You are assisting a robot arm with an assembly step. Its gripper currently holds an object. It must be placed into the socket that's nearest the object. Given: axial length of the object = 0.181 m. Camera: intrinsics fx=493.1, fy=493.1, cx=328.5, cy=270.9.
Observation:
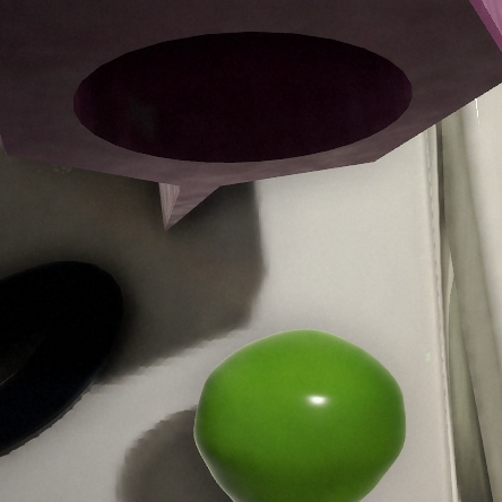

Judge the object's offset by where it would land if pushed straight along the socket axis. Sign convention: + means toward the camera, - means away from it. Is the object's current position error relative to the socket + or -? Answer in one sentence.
The error is -.
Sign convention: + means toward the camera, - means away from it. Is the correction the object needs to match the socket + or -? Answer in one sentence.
The correction is +.
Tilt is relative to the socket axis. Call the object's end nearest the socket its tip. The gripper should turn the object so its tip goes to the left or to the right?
So the tip goes to the left.
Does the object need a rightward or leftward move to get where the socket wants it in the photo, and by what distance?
Leftward, 2.2 mm
